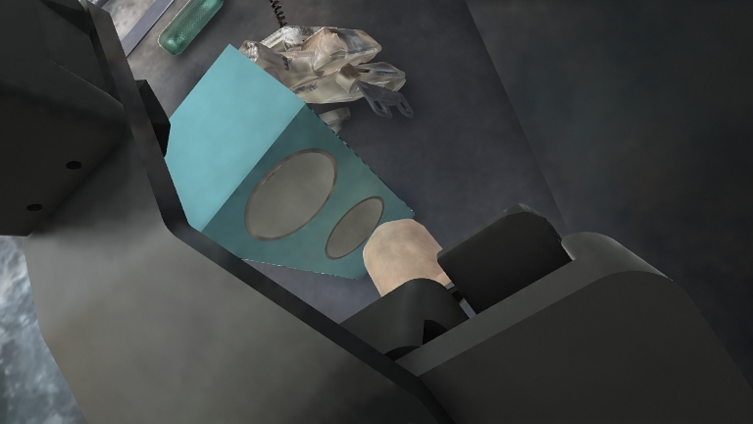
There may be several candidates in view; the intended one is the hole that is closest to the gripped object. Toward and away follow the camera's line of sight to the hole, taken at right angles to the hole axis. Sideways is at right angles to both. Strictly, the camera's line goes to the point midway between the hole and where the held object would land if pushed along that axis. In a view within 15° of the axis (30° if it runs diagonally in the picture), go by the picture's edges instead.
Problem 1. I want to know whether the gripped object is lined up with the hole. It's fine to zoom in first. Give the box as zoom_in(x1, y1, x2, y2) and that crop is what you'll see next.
zoom_in(270, 130, 440, 300)
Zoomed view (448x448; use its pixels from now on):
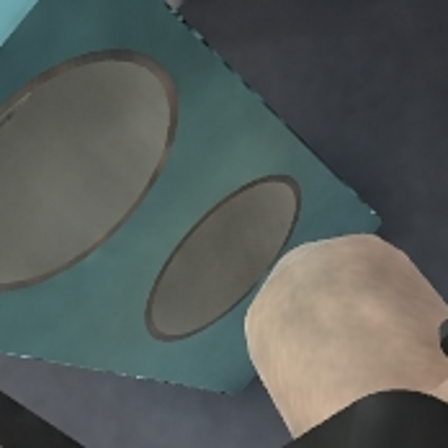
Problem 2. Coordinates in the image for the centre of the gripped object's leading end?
[297, 261]
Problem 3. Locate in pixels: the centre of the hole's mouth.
[227, 260]
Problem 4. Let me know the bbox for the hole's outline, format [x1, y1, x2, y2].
[152, 182, 295, 335]
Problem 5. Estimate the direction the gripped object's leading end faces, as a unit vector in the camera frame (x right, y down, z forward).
[-0.49, -0.72, 0.49]
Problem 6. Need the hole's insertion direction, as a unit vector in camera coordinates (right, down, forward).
[-0.70, -0.59, 0.40]
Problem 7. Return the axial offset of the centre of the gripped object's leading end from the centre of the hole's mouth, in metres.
0.0096 m
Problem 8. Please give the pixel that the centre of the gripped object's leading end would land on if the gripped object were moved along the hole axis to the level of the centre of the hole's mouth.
[258, 227]
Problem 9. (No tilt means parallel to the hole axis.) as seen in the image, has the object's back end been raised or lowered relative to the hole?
it's been lowered.
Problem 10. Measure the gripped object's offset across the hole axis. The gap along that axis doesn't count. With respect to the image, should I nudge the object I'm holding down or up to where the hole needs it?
down
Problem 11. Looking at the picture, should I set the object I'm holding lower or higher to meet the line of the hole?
lower
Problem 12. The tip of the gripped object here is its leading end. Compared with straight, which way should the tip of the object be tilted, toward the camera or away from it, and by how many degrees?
Toward the camera, 6.2°
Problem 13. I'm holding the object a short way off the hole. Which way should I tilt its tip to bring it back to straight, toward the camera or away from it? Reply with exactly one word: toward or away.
toward
